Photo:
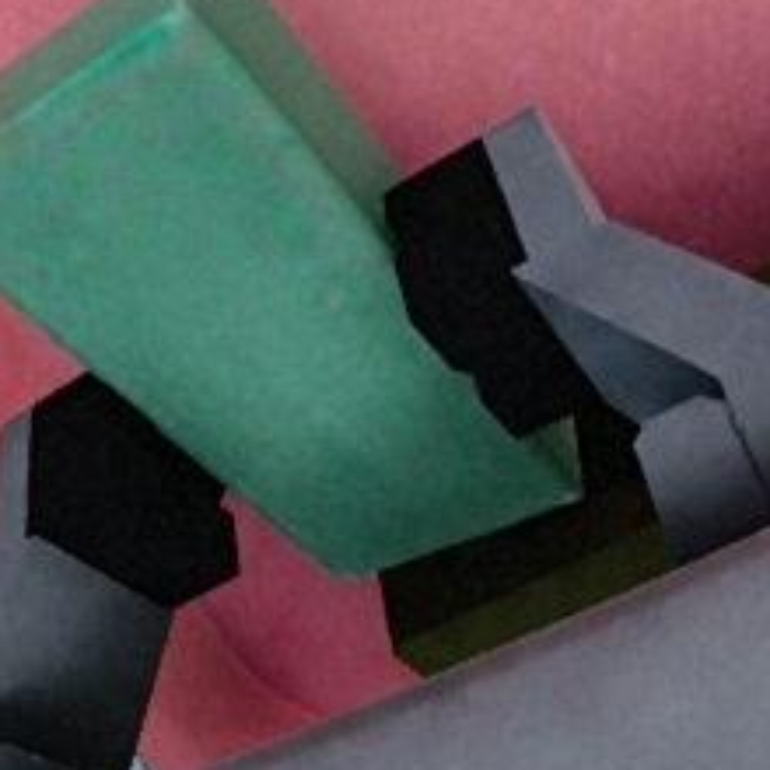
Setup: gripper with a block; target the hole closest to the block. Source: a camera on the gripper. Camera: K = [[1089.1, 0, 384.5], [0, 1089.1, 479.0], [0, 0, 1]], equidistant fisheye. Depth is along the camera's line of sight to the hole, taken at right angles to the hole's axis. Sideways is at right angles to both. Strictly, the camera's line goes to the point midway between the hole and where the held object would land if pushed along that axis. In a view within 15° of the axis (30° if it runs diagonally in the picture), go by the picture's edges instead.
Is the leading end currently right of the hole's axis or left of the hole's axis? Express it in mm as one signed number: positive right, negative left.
-11.7
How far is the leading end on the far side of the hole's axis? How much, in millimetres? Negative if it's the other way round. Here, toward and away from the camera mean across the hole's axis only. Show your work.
Leading end at x=455, y=494, hole at x=564, y=456
Gap along the axis ≈ 7.5 mm
Pushed straight in, it lands at x=487, y=528
Its miss has a component of 4.9 px toward the camera
Scale that way ≈ 6.76 px/mm
Offset = 4.9 / 6.76 = 0.7 mm
So: -0.7
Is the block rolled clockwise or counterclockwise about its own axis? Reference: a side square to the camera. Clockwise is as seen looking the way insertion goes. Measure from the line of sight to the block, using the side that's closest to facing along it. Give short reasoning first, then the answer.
Across its leading end, its midline runs from x=342, y=536 to x=580, y=449
Square to the camera, that would run from x=357, y=587 to x=554, y=401
So it's rolled about 31° clockwise
So: Clockwise
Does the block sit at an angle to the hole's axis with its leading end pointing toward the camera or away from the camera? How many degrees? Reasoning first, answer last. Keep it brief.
If it were straight, the block would be seen about 44° from end-on
It's seen about 44° from end-on
Its back end leans 44 - 44 = 0°
So: 0°
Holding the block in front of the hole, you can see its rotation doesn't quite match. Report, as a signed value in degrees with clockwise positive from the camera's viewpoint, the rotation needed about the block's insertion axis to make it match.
-9 degrees
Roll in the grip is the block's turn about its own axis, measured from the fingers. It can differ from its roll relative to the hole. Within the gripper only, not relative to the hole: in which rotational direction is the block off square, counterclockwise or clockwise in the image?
Clockwise
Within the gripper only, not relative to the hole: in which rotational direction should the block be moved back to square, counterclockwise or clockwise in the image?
Counterclockwise
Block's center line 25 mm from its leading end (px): x=323, y=354
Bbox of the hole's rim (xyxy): [439, 352, 706, 563]
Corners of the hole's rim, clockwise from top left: x=439, y=469, x=663, y=352, x=706, y=442, x=461, y=563
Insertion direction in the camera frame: [0.52, 0.51, 0.68]
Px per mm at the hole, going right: 9.0
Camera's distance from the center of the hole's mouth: 12.1 cm
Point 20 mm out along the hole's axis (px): x=482, y=349
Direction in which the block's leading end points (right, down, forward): [0.52, 0.52, 0.67]
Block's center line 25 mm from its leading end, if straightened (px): x=324, y=355
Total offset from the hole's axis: 11.7 mm
